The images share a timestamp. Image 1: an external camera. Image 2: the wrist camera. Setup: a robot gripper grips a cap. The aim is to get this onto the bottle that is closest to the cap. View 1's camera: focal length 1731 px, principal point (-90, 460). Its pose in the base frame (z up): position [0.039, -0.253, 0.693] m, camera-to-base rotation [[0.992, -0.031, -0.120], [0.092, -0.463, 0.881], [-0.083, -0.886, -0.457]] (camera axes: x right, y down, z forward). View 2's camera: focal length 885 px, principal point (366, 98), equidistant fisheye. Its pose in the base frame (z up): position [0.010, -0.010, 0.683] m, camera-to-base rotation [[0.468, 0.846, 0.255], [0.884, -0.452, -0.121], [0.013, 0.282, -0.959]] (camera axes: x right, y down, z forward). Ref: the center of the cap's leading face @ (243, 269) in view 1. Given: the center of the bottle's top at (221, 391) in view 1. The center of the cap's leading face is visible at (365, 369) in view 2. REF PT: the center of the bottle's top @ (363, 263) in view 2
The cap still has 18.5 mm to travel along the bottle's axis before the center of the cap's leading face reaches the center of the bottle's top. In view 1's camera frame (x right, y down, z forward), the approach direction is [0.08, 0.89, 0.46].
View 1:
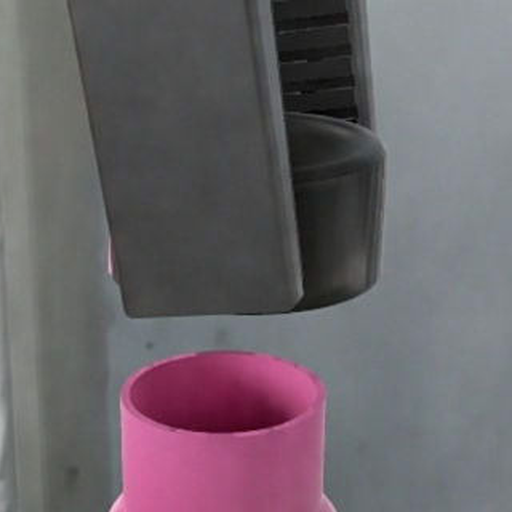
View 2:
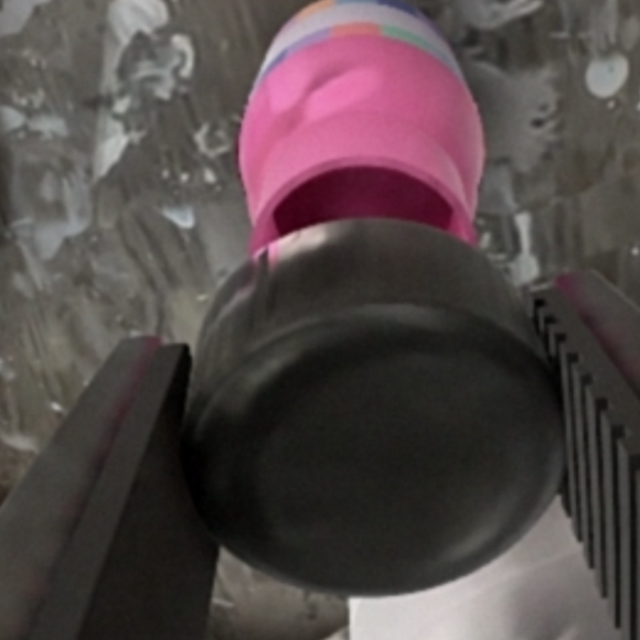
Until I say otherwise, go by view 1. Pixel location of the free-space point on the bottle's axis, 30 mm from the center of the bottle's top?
(221, 184)

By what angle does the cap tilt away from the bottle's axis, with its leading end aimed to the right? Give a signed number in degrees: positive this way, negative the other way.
-1.4

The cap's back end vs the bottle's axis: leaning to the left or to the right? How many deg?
1.4 degrees right

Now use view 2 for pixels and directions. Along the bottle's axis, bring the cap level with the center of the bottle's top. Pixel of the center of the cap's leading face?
(364, 285)

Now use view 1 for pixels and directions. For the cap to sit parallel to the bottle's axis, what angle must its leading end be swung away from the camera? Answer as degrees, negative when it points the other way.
2.8

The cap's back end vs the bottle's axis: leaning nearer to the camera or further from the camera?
further

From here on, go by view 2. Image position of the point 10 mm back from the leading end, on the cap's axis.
(373, 427)

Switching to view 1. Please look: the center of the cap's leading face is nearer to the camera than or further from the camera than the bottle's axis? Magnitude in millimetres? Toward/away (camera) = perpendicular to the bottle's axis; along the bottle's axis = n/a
1.2 mm nearer

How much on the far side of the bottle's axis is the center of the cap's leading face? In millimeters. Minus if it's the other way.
-1.2

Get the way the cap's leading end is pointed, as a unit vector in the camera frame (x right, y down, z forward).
[0.05, 0.91, 0.42]

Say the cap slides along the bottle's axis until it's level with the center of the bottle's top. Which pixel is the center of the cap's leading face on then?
(242, 395)

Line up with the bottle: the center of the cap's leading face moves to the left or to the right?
left

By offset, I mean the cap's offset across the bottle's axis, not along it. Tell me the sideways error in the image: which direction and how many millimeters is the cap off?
Right, 2.8 mm

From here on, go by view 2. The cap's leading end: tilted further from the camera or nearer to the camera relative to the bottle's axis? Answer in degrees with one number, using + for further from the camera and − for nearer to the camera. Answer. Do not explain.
-0.2
